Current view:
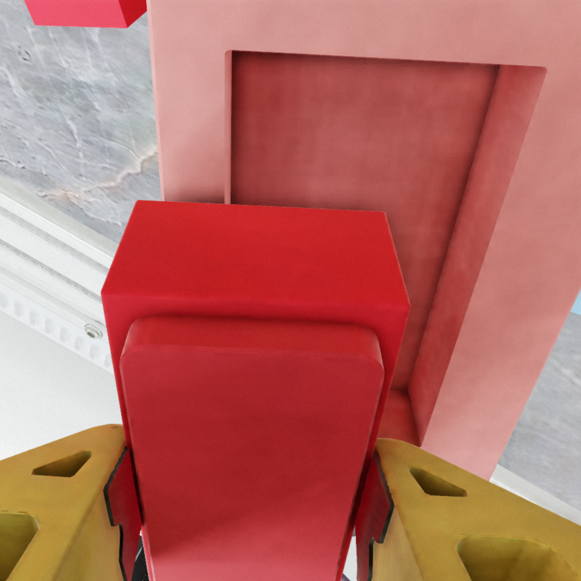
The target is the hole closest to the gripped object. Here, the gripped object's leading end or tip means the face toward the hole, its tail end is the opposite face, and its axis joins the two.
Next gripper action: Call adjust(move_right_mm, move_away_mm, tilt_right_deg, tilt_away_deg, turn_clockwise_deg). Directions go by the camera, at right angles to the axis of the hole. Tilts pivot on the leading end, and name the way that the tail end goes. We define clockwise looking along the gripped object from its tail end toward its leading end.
adjust(15.1, -12.5, 0, 0, 0)
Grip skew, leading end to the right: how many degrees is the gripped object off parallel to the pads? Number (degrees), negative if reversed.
-0.2
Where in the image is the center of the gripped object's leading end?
x=253, y=382
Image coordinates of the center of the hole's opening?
x=347, y=298
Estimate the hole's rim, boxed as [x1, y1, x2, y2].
[224, 49, 548, 447]
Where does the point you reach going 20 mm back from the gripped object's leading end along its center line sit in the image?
x=248, y=490
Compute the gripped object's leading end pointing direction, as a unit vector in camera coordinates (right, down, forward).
[0.02, -0.63, 0.77]
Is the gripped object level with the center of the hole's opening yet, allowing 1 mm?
No
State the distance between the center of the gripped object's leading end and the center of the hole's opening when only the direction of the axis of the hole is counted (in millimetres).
4.6 mm
